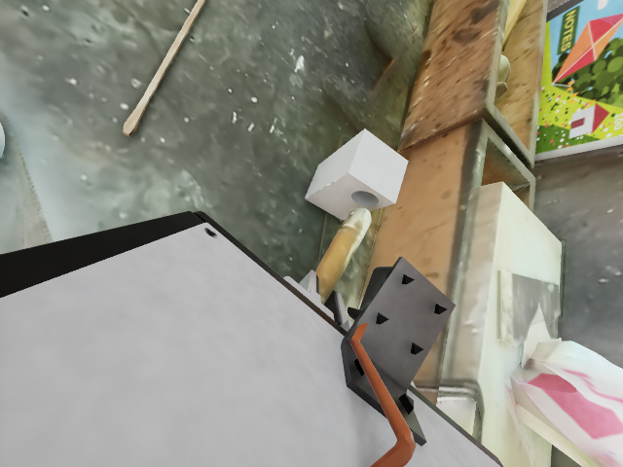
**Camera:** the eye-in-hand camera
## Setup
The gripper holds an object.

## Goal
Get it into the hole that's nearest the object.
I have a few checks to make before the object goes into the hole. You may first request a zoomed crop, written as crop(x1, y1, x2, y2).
crop(270, 160, 430, 320)
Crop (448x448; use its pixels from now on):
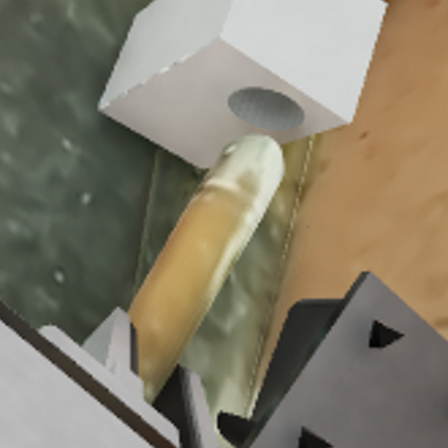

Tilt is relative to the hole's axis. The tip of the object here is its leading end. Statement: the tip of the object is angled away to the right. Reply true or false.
true

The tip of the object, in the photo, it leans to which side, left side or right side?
right

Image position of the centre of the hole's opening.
[265, 109]

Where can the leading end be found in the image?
[263, 144]

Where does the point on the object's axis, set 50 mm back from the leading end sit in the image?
[179, 292]

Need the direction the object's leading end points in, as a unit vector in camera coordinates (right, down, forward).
[0.50, -0.81, 0.30]

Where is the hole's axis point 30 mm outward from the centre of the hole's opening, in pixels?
[234, 200]

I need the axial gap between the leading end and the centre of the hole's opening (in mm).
11.6 mm

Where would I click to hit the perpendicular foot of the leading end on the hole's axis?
[253, 144]

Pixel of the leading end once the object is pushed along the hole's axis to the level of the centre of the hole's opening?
[274, 110]

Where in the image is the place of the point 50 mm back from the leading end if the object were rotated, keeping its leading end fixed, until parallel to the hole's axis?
[208, 307]
